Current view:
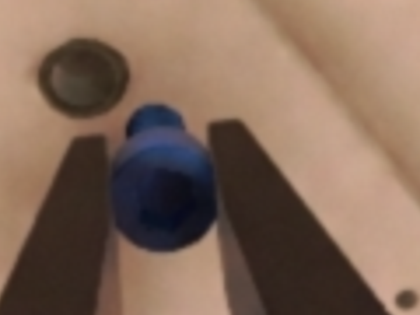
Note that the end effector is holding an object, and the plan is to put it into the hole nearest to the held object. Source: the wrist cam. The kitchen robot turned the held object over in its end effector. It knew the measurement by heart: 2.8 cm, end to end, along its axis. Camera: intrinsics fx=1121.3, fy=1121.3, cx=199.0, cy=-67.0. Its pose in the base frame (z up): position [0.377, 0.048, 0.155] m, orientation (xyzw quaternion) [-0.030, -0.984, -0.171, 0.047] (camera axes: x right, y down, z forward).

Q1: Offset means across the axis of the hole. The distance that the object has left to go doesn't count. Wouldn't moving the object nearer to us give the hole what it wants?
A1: Yes
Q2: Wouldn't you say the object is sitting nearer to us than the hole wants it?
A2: No
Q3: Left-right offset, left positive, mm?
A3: -9 mm
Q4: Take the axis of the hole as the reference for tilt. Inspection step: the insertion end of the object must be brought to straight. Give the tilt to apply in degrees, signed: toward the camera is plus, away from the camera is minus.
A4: 14°
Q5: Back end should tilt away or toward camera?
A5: away
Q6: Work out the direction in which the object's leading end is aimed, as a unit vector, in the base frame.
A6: [-0.01, 0.24, -0.97]
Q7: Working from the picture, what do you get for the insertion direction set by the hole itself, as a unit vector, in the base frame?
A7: [0.00, 0.00, -1.00]
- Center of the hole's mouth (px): (83,79)
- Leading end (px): (155,131)
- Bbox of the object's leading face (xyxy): [125, 102, 185, 160]
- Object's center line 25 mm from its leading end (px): (164,190)
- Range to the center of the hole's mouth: 15.7 cm
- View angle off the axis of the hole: 27°
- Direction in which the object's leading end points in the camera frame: [-0.08, -0.10, 0.99]
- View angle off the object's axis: 16°
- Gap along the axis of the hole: 0.3 cm
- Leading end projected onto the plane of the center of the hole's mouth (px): (153,119)
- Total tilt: 14°
